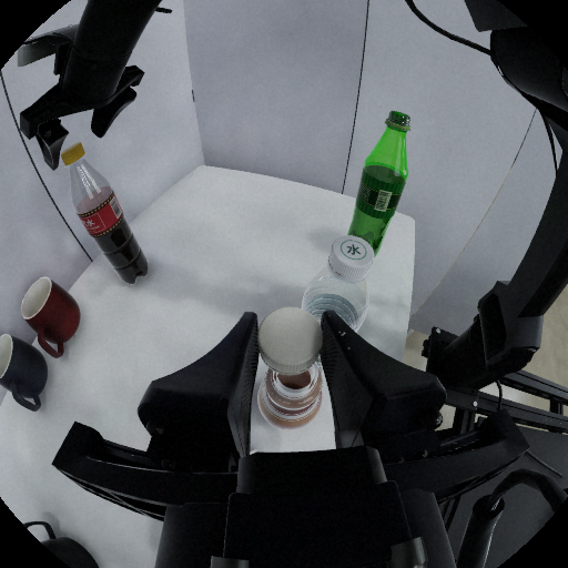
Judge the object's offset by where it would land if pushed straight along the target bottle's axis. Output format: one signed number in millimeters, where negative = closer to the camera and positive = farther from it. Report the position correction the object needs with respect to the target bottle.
-9.6
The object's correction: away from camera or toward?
Toward the camera.
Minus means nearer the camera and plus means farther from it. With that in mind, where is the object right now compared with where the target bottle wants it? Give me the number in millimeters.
+9.6 mm
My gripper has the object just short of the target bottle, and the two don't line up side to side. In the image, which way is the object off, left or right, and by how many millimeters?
Left, 5.3 mm
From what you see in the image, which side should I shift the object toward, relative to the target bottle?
The right
